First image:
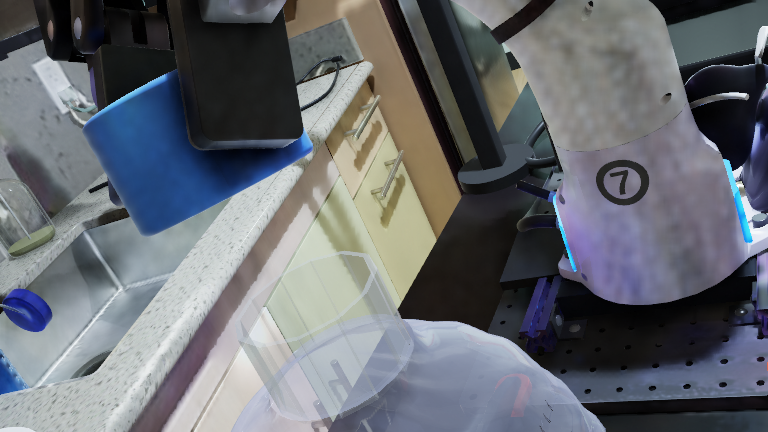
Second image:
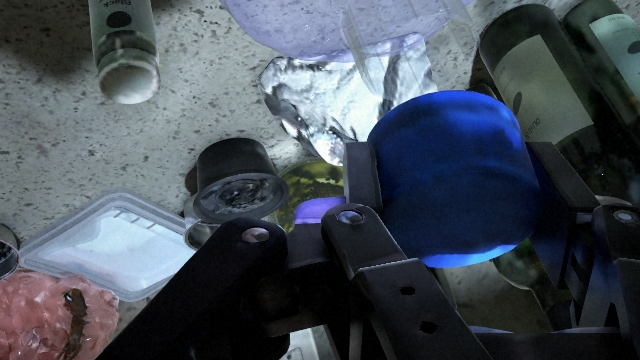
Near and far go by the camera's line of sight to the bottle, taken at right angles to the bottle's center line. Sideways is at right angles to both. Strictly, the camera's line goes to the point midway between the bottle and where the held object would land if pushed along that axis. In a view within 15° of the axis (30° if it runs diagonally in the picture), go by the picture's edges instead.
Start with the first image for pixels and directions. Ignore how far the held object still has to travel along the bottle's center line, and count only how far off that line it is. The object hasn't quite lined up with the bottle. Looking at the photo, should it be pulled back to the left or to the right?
It should be pulled back to the right.
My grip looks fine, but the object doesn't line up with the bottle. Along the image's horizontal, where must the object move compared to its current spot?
To the right of it.
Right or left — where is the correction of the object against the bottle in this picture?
Right
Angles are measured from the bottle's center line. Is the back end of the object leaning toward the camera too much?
No
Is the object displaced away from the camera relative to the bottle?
Yes
